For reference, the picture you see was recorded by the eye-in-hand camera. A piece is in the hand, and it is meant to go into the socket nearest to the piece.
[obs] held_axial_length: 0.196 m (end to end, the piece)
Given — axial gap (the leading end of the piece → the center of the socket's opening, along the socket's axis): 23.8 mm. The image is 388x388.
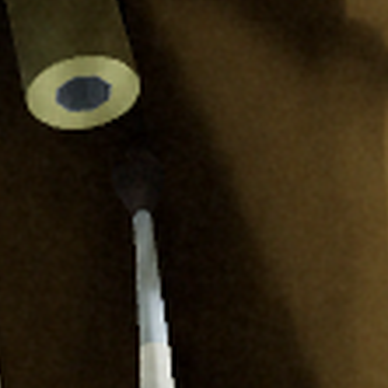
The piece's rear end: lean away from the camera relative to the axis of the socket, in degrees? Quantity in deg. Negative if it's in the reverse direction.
-8.3
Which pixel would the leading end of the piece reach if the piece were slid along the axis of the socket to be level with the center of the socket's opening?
[118, 87]
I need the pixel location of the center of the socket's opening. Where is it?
[83, 93]
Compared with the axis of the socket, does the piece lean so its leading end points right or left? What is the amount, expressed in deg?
right, 5.9 degrees
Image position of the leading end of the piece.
[136, 156]
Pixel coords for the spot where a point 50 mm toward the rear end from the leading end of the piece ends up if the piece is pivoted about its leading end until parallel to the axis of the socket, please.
[178, 332]
